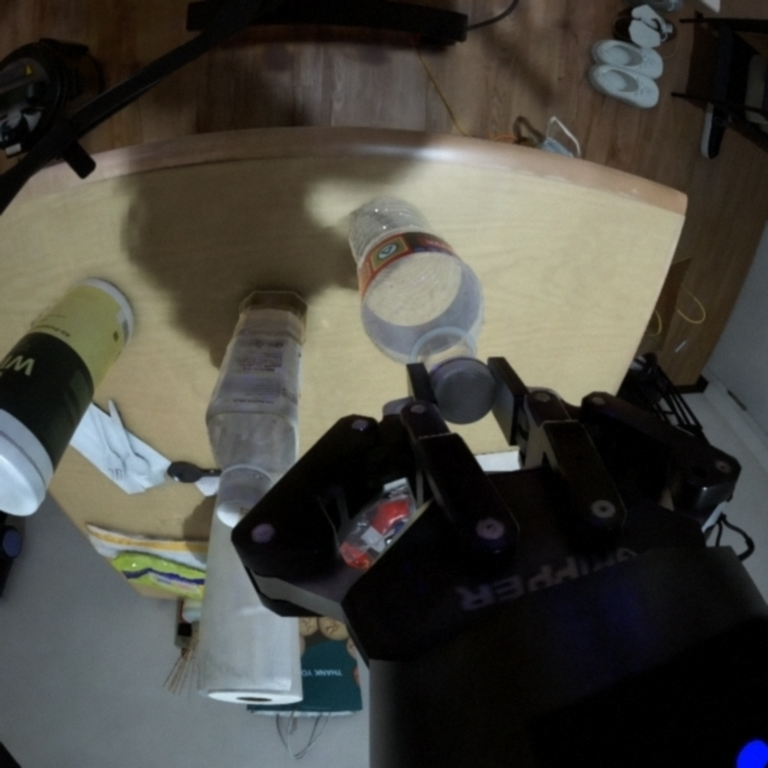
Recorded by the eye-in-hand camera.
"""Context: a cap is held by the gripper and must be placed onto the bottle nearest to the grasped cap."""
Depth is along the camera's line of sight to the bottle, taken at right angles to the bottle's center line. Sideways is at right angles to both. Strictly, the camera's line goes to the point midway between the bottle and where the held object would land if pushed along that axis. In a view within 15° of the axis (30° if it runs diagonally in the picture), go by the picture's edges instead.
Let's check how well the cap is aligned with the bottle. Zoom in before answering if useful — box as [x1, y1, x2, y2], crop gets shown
[380, 330, 500, 450]
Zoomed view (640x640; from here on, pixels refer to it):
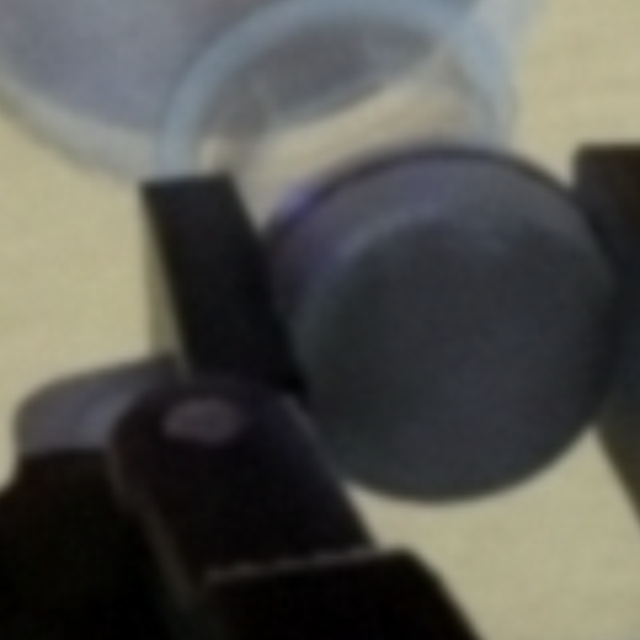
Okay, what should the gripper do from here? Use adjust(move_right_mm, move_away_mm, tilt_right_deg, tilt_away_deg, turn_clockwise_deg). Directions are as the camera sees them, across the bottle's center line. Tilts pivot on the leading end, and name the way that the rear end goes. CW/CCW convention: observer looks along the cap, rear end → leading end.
adjust(-0.1, -0.6, -1, 16, 0)
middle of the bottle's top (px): [373, 194]
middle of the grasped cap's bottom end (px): [420, 303]
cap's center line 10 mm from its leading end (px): [446, 360]
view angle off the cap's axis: 27°
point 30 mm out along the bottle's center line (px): [478, 441]
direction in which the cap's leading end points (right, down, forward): [-0.02, -0.41, 0.91]
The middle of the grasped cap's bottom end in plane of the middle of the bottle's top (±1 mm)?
no
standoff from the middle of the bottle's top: 14 mm
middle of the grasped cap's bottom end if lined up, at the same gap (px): [417, 298]
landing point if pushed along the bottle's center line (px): [376, 199]
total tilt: 16°
